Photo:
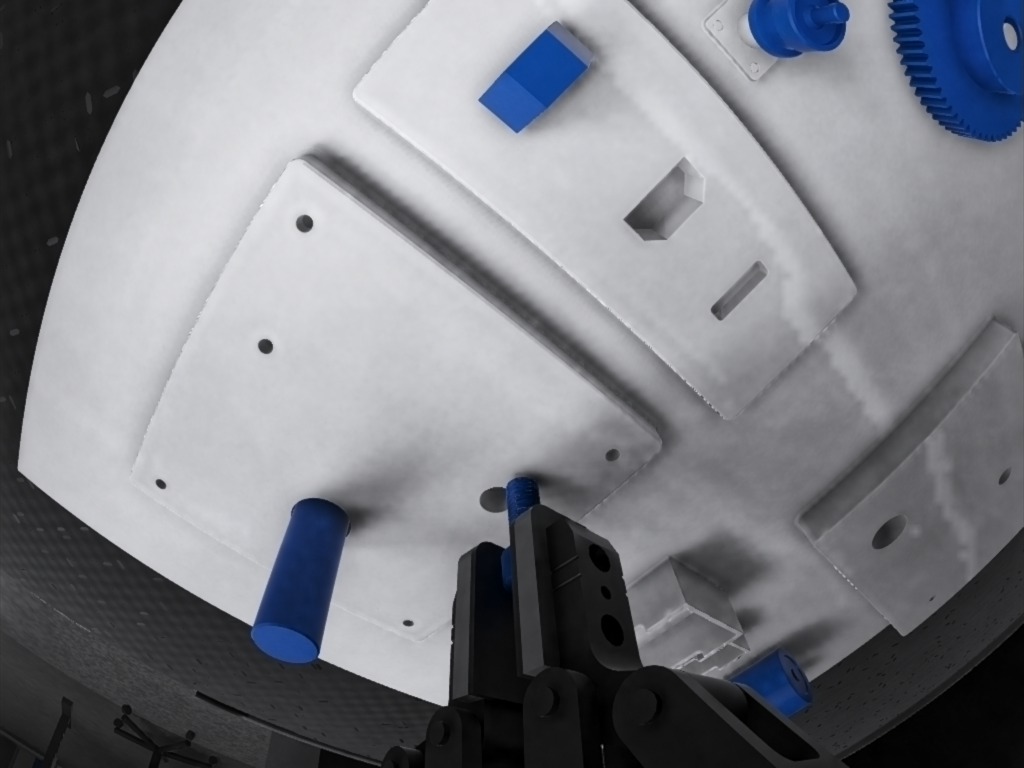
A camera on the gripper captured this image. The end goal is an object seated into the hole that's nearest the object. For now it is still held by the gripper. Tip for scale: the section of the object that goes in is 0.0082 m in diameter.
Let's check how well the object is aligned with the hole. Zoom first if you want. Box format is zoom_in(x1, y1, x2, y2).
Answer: zoom_in(440, 400, 590, 550)
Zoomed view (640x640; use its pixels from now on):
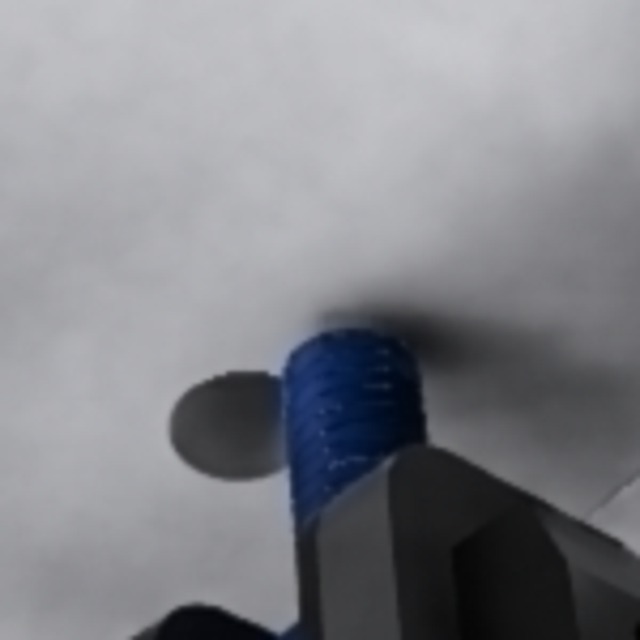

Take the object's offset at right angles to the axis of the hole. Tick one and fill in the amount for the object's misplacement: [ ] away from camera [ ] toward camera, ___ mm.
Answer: Toward camera, 5 mm

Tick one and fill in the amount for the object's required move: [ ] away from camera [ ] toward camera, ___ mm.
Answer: Away from camera, 5 mm

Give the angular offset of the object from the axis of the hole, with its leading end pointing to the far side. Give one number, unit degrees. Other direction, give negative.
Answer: -11

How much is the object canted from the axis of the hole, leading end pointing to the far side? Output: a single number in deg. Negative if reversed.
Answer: -11
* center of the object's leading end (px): (349, 368)
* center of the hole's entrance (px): (243, 428)
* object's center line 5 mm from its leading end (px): (356, 434)
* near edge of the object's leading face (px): (346, 323)
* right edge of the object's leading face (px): (419, 361)
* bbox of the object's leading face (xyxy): [279, 323, 418, 410]
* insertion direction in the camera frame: [-0.07, -0.48, 0.88]
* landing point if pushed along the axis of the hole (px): (347, 351)
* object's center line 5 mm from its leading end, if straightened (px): (356, 423)
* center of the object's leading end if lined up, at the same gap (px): (244, 444)
